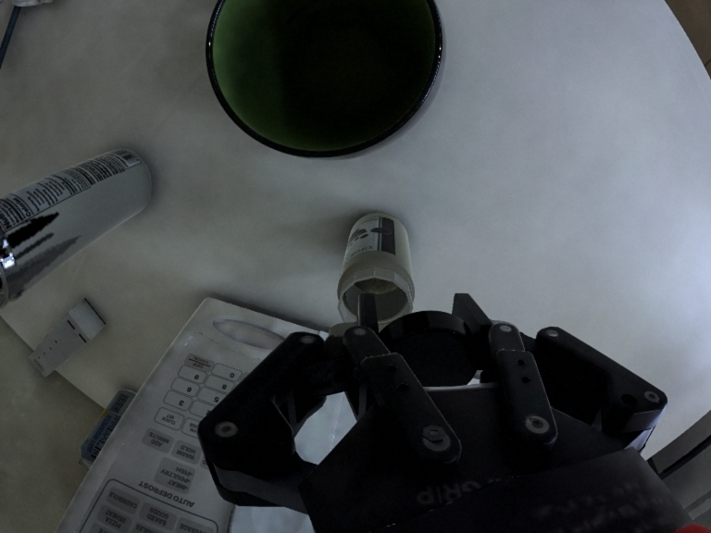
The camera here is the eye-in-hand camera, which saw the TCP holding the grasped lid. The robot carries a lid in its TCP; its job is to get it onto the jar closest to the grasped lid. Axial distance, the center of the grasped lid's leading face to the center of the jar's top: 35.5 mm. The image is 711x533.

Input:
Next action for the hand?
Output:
Tilt the lid's back end 5° to the left and 2° toward the viewer, pivoting on its leading end. Shift the lid 2.2 cm to the left and 0.1 cm away from the viewer. Then push it straight on.
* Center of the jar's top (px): (375, 308)
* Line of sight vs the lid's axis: 45°
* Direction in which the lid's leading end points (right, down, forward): [-0.01, -0.50, 0.87]
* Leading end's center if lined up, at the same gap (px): (372, 355)
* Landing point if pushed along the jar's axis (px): (417, 304)
